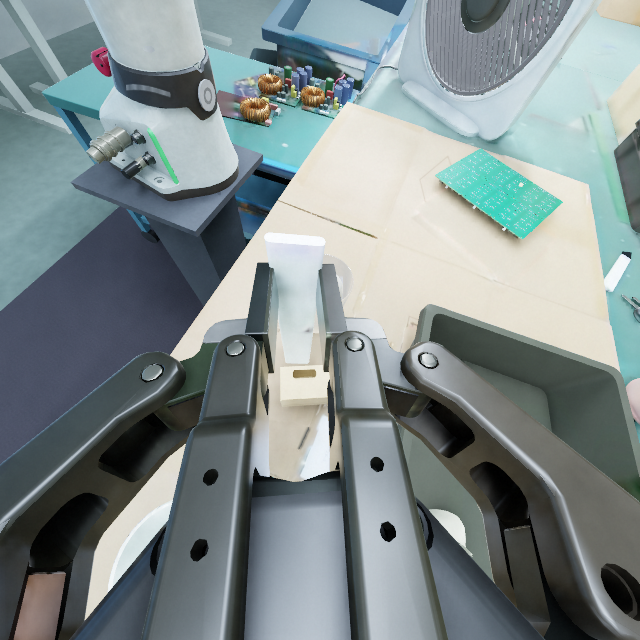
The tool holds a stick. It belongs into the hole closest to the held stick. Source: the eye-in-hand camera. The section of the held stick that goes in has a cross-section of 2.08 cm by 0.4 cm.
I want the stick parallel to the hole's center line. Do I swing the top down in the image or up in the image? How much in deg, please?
1° up
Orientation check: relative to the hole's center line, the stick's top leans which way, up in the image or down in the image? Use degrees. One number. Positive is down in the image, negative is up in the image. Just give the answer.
+1
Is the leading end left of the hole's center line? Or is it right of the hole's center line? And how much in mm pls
9.1 mm left
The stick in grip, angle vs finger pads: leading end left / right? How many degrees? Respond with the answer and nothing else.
1° left
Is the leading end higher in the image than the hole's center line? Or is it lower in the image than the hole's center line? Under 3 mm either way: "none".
Lower
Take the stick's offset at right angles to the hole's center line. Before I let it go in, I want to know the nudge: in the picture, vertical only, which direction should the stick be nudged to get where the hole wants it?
Up
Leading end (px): [297, 361]
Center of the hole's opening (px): [304, 373]
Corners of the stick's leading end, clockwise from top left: [285, 359], [308, 359], [308, 363], [285, 363]
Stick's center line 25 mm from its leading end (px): [297, 352]
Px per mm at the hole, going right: 0.9
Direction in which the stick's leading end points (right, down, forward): [-0.09, 0.42, 0.90]
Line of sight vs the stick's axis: 15°
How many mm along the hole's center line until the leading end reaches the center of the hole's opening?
Hard to tell when looking along the axis: roughly 58 to 87 mm. A side view would help.
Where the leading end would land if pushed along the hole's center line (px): [296, 377]
